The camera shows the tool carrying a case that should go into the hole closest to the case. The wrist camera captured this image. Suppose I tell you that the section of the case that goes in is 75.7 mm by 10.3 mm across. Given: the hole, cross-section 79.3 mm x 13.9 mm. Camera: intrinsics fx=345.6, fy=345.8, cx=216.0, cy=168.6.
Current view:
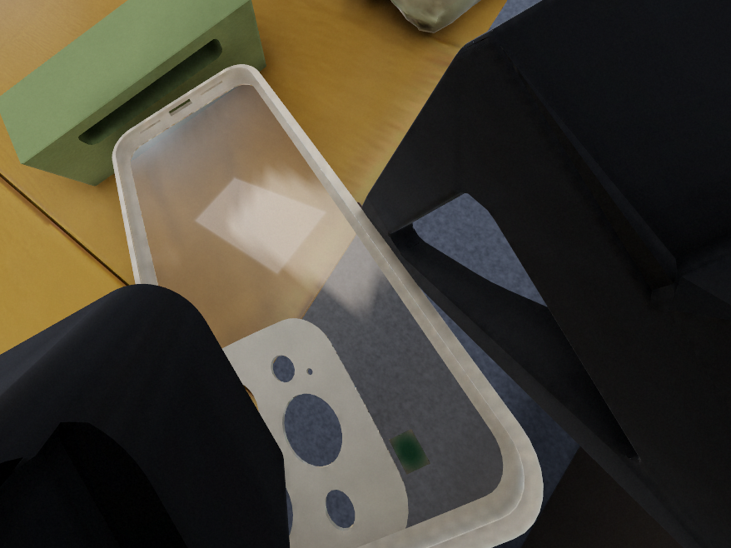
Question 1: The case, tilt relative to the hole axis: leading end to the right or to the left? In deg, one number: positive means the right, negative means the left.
7
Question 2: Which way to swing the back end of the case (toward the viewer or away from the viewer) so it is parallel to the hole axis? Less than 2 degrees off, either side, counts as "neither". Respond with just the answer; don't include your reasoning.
Away
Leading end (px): (178, 105)
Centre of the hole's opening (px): (151, 95)
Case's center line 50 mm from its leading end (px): (213, 185)
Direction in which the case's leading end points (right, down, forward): [-0.32, -0.71, 0.62]
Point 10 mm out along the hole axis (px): (161, 110)
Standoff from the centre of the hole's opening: 11.9 mm
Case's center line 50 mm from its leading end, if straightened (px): (235, 193)
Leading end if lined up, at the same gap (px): (162, 113)
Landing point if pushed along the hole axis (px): (166, 86)
